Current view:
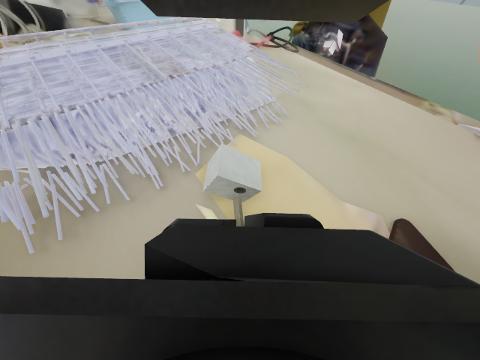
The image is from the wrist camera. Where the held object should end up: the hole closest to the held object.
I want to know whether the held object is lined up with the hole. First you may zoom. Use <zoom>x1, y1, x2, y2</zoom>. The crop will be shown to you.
<zoom>180, 150, 280, 250</zoom>
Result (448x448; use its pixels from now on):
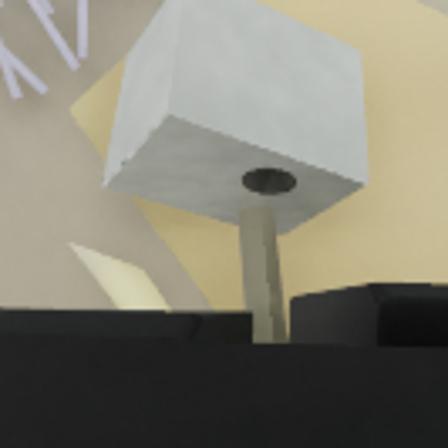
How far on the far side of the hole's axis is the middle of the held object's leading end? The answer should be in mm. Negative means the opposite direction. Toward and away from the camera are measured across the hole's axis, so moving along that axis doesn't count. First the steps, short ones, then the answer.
Leading end at [255, 213], hole at [269, 181]
Gap along the axis ≈ 6.3 mm
Pushed straight in, it lands at [257, 188]
Its miss has a component of 6.7 px away from the camera
Scale that way ≈ 2.17 px/mm
Offset = 6.7 / 2.17 = 3.1 mm
Answer: 3.1
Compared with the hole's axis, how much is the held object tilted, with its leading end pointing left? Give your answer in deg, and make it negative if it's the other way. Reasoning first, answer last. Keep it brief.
Leading end at [255, 213]
20 mm back along its center line: [264, 303]
If it were straight, that would be at [251, 303]
The difference has a component of 12.3 px right
At about 4.99 px/mm, that's 12.3 / 4.99 = 2.5 mm
Its tail end leans asin(2.5 / 20) = 7° that way, so its leading end points left
Answer: 7
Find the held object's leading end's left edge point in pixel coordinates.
[237, 214]
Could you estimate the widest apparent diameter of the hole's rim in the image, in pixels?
48
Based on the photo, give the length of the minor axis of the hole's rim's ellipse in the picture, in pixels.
23
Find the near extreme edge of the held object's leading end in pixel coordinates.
[256, 205]
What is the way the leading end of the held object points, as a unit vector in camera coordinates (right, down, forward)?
[-0.09, -0.84, 0.54]
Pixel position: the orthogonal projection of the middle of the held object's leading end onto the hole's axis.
[268, 207]
